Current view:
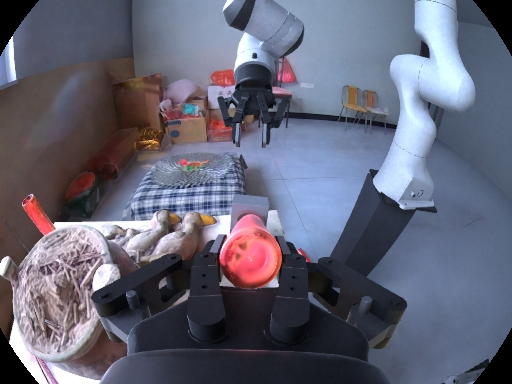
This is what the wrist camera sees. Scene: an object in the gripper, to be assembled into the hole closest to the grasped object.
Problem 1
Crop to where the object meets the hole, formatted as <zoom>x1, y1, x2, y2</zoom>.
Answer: <zoom>170, 200, 320, 350</zoom>
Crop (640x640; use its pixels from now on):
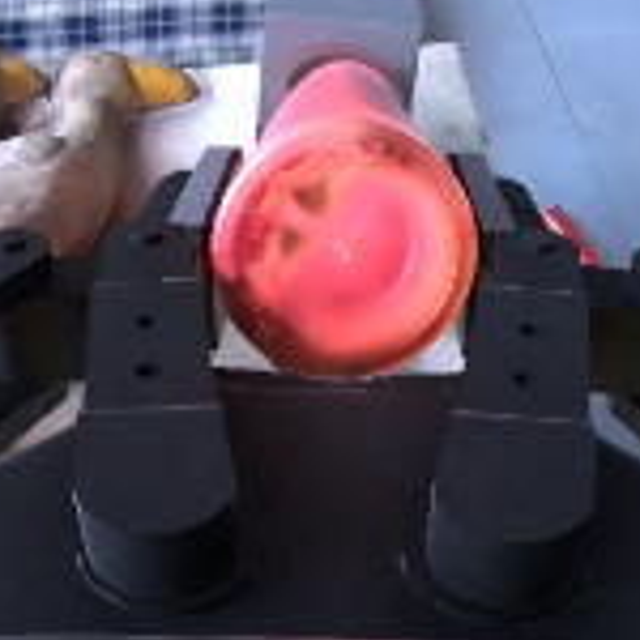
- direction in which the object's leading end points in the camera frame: [-0.03, 0.07, 1.00]
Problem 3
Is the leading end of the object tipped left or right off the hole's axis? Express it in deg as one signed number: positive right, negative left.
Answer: 0
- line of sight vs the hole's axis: 29°
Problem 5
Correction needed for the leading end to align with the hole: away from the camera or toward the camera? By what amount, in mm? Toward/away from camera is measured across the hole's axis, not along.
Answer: 0 mm
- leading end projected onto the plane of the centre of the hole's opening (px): (345, 100)
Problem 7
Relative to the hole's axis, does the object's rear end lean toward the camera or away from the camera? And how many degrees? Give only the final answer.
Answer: toward, 24°
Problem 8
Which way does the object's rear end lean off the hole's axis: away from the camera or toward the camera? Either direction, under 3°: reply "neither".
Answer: toward
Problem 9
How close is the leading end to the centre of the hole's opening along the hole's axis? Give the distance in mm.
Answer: Can't tell exactly at this size: roughly 0 to 20 mm. A closer look would help.
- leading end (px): (345, 112)
